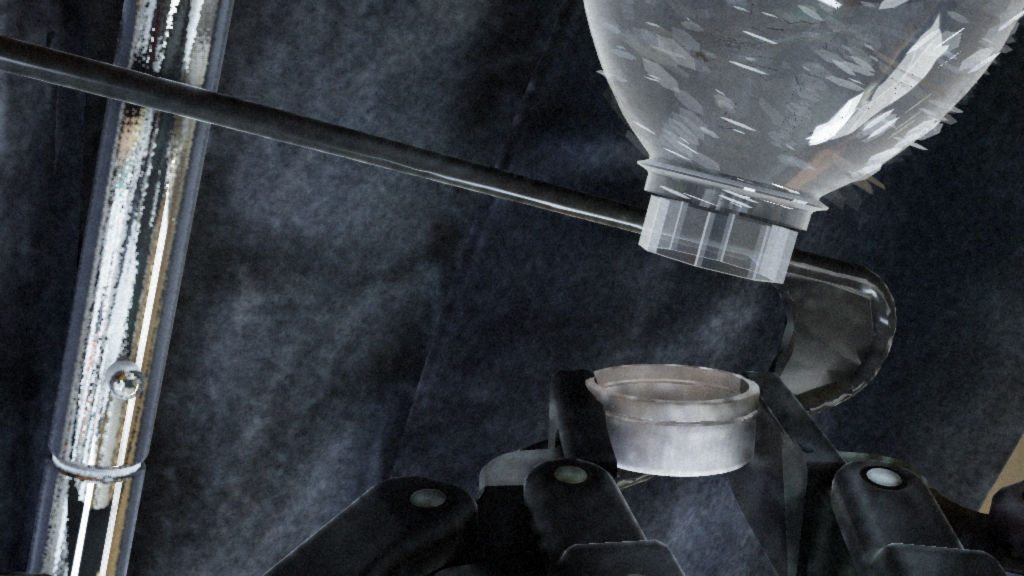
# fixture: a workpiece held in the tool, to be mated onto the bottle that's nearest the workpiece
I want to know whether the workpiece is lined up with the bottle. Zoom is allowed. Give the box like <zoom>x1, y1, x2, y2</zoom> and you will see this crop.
<zoom>520, 160, 850, 490</zoom>
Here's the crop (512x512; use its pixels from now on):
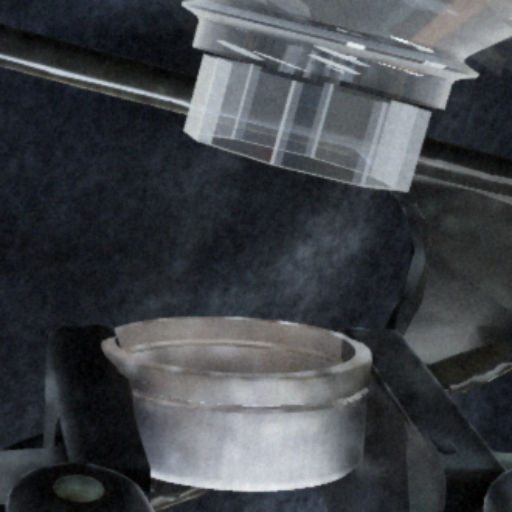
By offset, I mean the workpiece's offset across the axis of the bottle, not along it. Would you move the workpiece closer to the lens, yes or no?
Yes
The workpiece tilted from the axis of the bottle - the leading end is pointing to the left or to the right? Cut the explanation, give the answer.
Left
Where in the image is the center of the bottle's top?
(293, 160)
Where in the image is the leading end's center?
(234, 344)
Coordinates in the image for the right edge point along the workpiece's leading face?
(372, 352)
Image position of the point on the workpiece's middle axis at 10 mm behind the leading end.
(230, 435)
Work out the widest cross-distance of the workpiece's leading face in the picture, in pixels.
272 px
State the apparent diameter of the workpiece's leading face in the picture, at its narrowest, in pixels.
61 px
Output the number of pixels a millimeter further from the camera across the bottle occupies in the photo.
0.8
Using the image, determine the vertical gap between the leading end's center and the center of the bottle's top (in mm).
21 mm
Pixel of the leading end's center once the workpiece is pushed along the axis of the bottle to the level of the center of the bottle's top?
(286, 154)
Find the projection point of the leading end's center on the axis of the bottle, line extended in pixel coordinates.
(239, 355)
